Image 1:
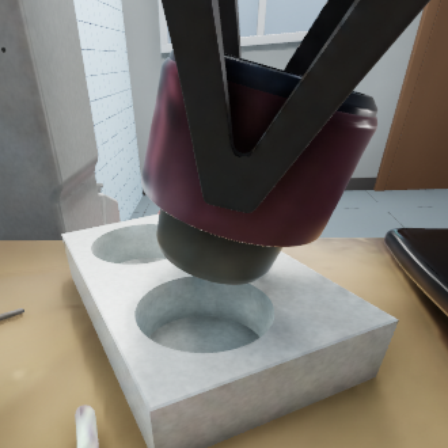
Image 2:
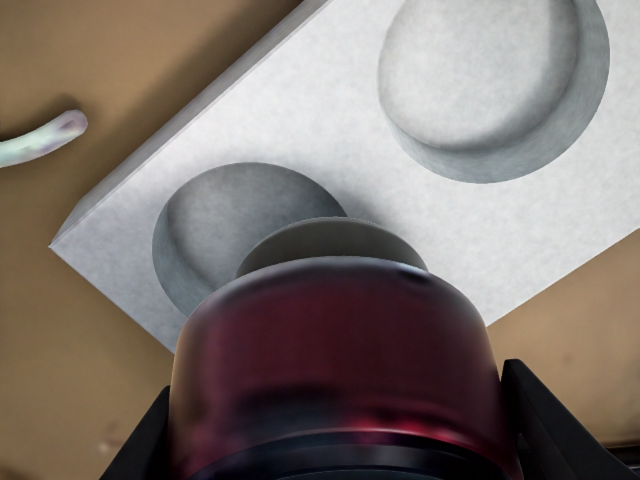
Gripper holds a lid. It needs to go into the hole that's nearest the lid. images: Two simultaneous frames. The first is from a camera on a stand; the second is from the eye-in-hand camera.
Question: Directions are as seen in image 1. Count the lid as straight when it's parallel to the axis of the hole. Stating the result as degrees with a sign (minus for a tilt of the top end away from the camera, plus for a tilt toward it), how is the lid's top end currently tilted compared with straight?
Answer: +2.1°

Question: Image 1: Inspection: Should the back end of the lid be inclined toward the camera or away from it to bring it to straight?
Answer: The back end should be inclined 2.1° away from the camera.

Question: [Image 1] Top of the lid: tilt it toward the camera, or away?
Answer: Away

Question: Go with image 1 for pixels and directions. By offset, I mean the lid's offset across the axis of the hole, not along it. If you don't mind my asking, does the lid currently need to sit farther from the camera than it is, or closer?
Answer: closer

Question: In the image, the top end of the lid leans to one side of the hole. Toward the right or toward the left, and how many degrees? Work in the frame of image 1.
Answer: Toward the right, 16.4°

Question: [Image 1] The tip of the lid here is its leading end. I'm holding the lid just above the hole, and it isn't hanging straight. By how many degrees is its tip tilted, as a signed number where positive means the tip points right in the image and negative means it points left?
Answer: -16.4°

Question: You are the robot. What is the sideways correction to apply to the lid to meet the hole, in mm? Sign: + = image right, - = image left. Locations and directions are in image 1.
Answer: -3.0 mm

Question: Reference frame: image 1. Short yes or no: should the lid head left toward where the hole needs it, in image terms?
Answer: Yes

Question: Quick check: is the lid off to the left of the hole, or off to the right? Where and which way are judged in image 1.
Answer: It's off to the right.
